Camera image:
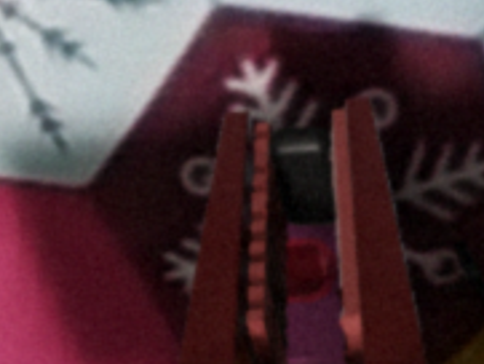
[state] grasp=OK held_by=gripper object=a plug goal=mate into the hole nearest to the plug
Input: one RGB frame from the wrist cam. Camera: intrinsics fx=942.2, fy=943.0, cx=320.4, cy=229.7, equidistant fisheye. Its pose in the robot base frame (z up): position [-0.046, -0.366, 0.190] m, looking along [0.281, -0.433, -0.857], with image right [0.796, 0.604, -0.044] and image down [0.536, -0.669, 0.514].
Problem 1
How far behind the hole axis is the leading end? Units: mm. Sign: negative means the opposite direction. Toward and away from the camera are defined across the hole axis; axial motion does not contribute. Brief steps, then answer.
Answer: Leading end at (314, 217), hole at (285, 270)
Gap along the axis ≈ 10.7 mm
Pushed straight in, it lands at (328, 251)
Its miss has a component of 0.8 px away from the viewer
Scale that way ≈ 4.67 px/mm
Offset = 0.8 / 4.67 = 0.2 mm
=> +0.2
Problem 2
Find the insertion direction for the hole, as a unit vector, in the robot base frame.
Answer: [0.70, -0.59, -0.41]
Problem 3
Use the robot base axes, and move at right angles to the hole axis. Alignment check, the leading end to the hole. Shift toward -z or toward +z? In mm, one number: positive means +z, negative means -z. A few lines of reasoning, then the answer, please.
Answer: Move to the right ≈ -8.1 mm, along [0.52, 0.81, -0.27]
Move away from the viewer ≈ -0.2 mm, along [-0.49, 0.03, -0.87]
z: -8.1 × -0.27 + -0.2 × -0.87 = 2.4 mm
=> +2.4
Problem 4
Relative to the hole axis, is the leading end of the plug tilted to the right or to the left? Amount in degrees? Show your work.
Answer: Leading end at (314, 217)
10 mm back along its center line: (306, 176)
If it were straight, that would be at (300, 180)
The difference has a component of 7.9 px to the right
At about 6.34 px/mm, that's 7.9 / 6.34 = 1.2 mm
Its back end leans asin(1.2 / 10) = 7° that way, so its leading end points to the left
=> Left, 7°
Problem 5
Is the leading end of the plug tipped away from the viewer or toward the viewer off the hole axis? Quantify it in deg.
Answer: Toward, 2°
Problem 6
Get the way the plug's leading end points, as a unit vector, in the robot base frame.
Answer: [0.65, -0.68, -0.34]
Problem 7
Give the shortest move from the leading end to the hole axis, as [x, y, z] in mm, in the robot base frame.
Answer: [-4.2, -6.5, 2.3]
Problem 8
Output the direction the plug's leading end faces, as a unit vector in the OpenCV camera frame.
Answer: [0.12, 0.63, 0.77]
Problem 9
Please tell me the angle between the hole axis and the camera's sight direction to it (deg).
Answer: 35°
